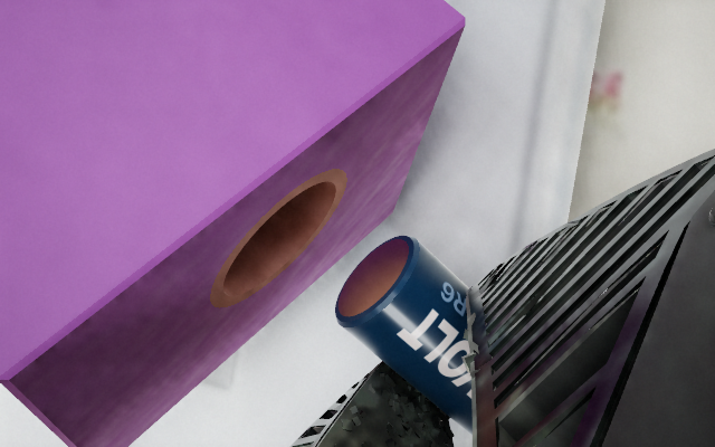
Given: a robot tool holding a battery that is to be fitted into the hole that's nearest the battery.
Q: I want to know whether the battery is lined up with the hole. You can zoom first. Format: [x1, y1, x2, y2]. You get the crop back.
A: [200, 20, 540, 360]
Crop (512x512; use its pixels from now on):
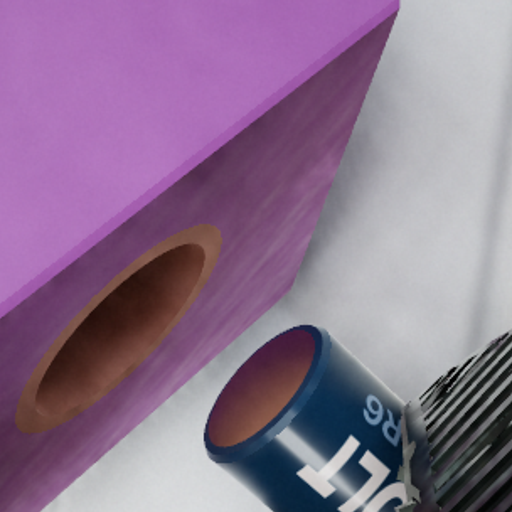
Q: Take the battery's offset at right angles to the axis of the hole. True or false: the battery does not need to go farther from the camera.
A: True
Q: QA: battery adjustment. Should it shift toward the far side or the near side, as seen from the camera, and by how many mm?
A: Near side, 3.0 mm
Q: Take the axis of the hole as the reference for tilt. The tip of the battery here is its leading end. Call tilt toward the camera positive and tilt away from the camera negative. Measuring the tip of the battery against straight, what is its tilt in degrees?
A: +33°
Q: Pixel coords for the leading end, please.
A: [259, 386]
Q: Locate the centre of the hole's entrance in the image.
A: [123, 331]
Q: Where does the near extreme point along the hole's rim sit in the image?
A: [94, 308]
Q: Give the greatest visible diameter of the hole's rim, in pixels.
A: 232 px
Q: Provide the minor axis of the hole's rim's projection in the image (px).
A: 66 px
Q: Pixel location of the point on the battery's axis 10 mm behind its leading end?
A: [342, 459]
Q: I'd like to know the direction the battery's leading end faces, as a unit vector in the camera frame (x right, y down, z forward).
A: [-0.70, -0.63, -0.34]
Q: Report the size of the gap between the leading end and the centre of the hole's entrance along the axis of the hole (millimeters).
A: 10.6 mm
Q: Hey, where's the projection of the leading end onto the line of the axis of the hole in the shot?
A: [216, 422]
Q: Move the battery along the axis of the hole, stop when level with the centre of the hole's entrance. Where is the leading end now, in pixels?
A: [167, 299]
